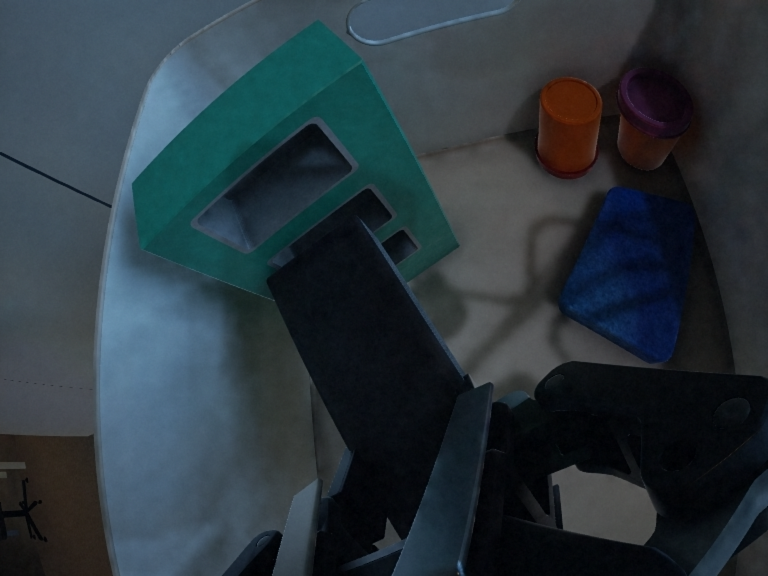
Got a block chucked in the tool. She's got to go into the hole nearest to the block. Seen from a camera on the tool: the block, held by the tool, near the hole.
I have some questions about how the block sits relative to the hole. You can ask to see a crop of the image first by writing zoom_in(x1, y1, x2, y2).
zoom_in(130, 100, 540, 510)
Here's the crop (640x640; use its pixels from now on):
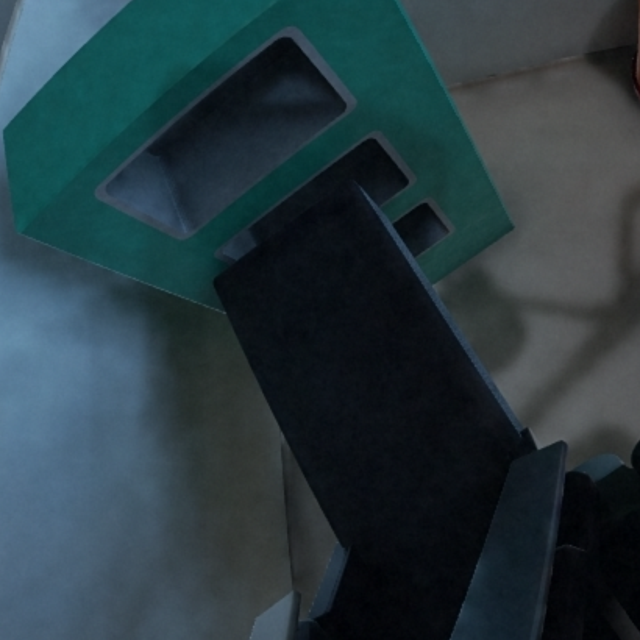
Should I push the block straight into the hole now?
Not yet. Roll the block 2 degrees counterclockwise, as seen from its tail end. Shift the block 9 mm right and 7 mm toward the camera. Then slide it straight in.
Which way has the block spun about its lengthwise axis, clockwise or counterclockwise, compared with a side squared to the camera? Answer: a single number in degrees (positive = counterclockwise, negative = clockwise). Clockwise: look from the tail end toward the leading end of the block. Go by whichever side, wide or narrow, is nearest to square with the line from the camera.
13
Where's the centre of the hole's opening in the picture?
[319, 214]
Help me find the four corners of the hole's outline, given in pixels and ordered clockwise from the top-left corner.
[218, 251], [372, 134], [411, 183], [276, 281]
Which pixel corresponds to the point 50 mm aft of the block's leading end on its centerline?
[381, 390]
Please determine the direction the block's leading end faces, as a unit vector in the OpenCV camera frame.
[-0.49, -0.79, 0.38]
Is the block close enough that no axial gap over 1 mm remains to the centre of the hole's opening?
yes
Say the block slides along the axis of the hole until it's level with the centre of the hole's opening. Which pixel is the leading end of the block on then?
[298, 241]
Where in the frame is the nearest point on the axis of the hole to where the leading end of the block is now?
[320, 216]
